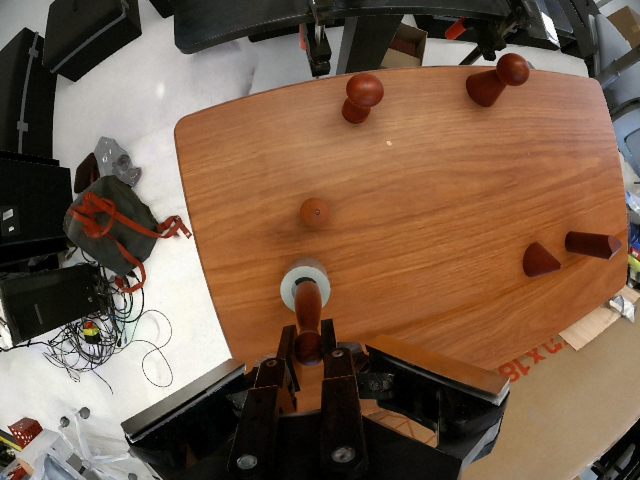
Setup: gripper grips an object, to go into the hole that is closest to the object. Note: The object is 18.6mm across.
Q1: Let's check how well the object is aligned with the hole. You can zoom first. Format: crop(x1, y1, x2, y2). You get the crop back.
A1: crop(240, 230, 340, 330)
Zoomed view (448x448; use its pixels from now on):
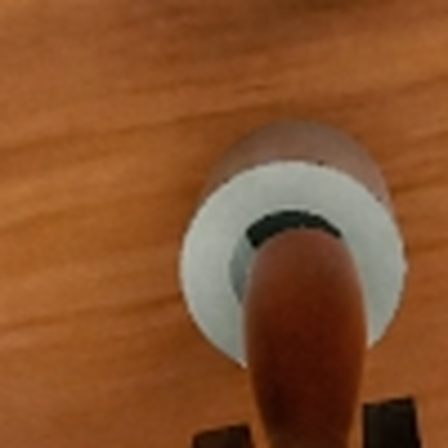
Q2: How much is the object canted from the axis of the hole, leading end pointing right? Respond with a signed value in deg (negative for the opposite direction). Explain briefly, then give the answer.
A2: Leading end at (303, 275)
30 mm back along its center line: (306, 377)
If it were straight, that would be at (301, 335)
The difference has a component of 6.3 px right
At about 7.27 px/mm, that's 6.3 / 7.27 = 0.9 mm
Its back end leans asin(0.9 / 30) = 2° that way, so its leading end points left
Answer: -2
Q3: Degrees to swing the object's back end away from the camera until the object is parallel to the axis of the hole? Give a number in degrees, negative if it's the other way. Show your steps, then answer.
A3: If it were straight, the object would be seen about 16° from end-on
It's seen about 28° from end-on
Its back end leans 28 - 16 = 12° away from the camera, so its leading end points towards the camera
Answer: -12
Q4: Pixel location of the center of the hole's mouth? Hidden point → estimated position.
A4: (292, 271)
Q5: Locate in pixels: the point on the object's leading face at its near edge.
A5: (305, 225)
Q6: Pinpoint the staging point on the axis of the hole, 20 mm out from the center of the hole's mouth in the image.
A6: (290, 308)
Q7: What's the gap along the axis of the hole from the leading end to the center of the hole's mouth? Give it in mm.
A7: Unclear at this size: roughly 0 to 5 mm. A closer look would settle it.
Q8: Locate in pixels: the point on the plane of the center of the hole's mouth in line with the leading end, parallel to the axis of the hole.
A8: (303, 270)
